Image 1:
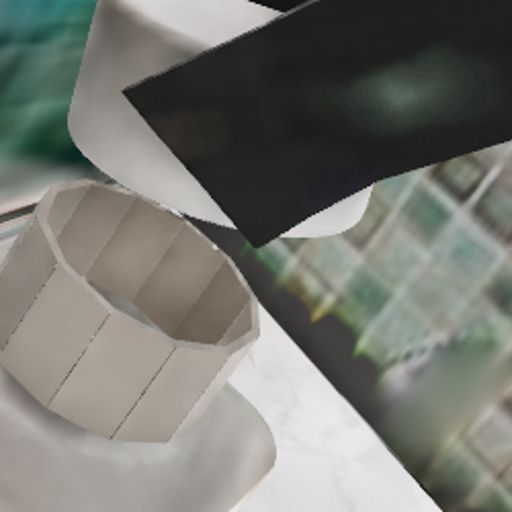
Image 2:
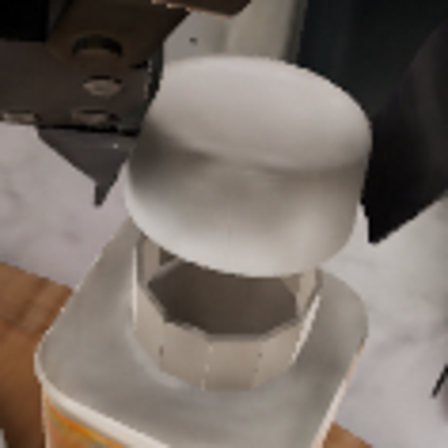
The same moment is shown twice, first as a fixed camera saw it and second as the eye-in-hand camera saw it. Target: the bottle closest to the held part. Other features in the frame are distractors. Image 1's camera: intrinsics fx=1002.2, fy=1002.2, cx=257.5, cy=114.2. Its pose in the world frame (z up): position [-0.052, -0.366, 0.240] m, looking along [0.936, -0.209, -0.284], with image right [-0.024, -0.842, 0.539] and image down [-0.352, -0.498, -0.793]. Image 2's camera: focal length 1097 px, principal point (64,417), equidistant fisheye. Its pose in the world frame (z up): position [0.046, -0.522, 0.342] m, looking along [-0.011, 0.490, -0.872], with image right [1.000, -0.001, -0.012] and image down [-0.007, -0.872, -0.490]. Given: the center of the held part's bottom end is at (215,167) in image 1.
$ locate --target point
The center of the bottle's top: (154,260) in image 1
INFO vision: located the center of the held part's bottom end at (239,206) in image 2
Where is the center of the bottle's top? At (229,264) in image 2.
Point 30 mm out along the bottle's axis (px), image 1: (267,93)
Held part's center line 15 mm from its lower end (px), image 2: (251,136)
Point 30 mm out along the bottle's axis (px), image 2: (247,158)
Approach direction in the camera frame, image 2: [0.01, 0.49, 0.87]
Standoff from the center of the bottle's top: 17.0 mm
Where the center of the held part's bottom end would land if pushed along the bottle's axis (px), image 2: (228,263)
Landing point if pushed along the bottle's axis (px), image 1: (152,260)
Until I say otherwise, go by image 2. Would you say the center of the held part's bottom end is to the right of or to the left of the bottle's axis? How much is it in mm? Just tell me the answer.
0.1 mm left
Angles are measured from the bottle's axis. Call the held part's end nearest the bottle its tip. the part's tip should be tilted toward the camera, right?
no
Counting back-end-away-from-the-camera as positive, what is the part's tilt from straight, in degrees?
15 degrees
